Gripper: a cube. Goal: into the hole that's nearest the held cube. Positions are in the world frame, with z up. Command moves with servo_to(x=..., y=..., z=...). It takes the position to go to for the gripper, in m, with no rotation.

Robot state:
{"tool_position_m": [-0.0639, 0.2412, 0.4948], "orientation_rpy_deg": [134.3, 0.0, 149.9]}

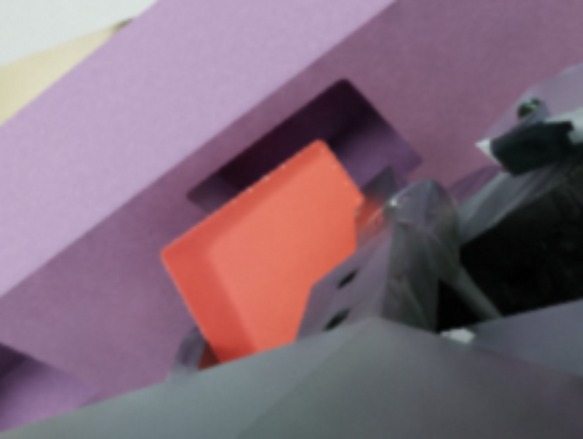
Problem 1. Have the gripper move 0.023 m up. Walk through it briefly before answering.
Now at [-0.0639, 0.2412, 0.4948]
Move by [0.0000, 0.0000, 0.0230]
x: -0.0639 + 0.0000 = -0.0639
y: 0.2412 + 0.0000 = 0.2412
z: 0.4948 + 0.0230 = 0.5178
So: servo_to(x=-0.0639, y=0.2412, z=0.5178)
